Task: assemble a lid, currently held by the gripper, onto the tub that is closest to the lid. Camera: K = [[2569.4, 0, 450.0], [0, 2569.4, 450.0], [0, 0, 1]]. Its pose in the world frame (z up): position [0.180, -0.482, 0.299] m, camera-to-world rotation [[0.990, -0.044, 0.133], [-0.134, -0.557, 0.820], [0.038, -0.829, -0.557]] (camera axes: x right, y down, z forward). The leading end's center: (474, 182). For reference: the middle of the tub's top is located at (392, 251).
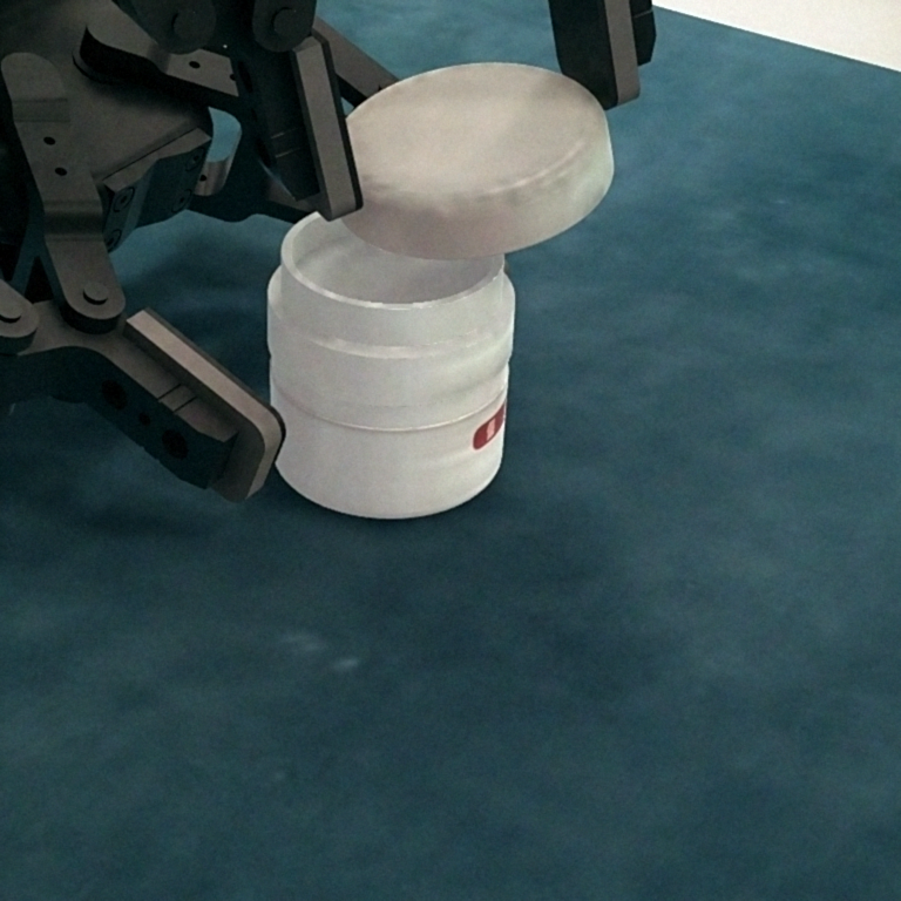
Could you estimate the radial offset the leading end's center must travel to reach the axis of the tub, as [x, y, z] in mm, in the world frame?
[-16.4, -5.4, 0.0]
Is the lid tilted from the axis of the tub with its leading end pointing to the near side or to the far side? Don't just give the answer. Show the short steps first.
If it were straight, the lid would be seen about 62° from end-on
It's seen about 58° from end-on
Its rear end leans 62 - 58 = 4° to the near side, so its leading end points to the far side
Final answer: Far side
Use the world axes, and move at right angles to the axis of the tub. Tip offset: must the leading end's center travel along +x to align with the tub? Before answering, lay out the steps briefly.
Move right ≈ -15.5 mm, along [0.99, -0.15, 0.00]
Move to the far side ≈ -7.8 mm, along [0.15, 0.99, 0.00]
x: -15.5 × 0.99 + -7.8 × 0.15 = -16.5 mm
Final answer: No
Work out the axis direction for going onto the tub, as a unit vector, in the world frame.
[0.00, 0.00, -1.00]
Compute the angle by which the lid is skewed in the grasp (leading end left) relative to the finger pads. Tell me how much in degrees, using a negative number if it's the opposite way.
1
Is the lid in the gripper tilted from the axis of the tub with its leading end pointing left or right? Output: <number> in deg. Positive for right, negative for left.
10
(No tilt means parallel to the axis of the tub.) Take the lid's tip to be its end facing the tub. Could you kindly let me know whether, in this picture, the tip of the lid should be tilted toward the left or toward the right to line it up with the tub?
The tip should be tilted toward the left.
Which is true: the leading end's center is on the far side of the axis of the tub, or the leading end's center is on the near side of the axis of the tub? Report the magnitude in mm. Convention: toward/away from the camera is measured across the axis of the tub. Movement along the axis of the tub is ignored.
7.8 mm to the far side
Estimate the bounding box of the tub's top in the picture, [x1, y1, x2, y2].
[283, 199, 502, 307]
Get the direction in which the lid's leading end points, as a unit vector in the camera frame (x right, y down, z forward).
[0.13, 0.78, 0.61]
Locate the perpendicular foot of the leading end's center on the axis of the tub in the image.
(394, 197)
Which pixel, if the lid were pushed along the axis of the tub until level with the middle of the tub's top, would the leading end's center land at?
(471, 235)
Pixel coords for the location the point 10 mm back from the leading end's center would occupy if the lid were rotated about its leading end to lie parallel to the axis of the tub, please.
(476, 136)
